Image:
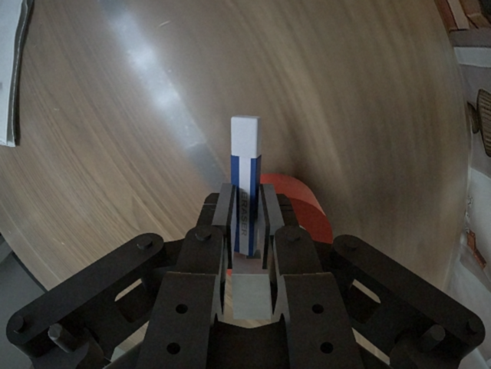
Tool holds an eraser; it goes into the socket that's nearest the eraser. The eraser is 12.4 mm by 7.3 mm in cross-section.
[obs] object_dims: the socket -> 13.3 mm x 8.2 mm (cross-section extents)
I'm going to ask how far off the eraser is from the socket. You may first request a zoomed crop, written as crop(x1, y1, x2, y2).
crop(180, 170, 280, 270)
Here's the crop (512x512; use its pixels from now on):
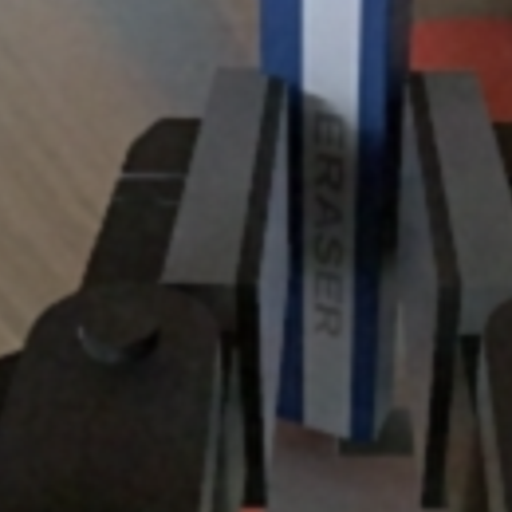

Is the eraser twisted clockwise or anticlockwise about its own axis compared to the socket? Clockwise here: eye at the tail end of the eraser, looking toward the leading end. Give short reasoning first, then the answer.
Across its leading end, its midline runs from (281, 397) to (382, 426)
Matched to the socket, that would run from (276, 410) to (386, 412)
So it's rolled about 21° clockwise
Final answer: Clockwise

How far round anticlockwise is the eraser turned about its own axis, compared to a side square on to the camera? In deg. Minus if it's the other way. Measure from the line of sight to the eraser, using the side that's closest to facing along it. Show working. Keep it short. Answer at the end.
Across its leading end, its midline runs from (281, 397) to (382, 426)
Square to the camera, that would run from (276, 410) to (386, 412)
So it's rolled about 22° clockwise
Final answer: -22

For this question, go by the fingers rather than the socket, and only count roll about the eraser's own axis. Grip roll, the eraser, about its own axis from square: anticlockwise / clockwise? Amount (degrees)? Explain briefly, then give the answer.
Across its leading end, its midline runs from (281, 397) to (382, 426)
Square in the fingers, that would run from (276, 411) to (386, 412)
So it's rolled about 22° clockwise
Final answer: 22° clockwise
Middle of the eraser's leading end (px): (331, 411)
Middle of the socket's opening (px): (394, 431)
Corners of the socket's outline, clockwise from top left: (336, 407), (449, 407), (454, 455), (335, 455)
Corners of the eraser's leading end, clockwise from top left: (294, 377), (393, 405), (371, 447), (268, 417)
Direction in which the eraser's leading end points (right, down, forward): [-0.01, 0.89, 0.45]
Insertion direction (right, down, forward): [-0.01, 0.91, 0.42]
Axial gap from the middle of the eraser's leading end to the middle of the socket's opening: 2.6 mm
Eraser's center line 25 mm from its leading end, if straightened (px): (333, 227)
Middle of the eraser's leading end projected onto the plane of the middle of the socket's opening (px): (331, 428)
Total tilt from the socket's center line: 2°
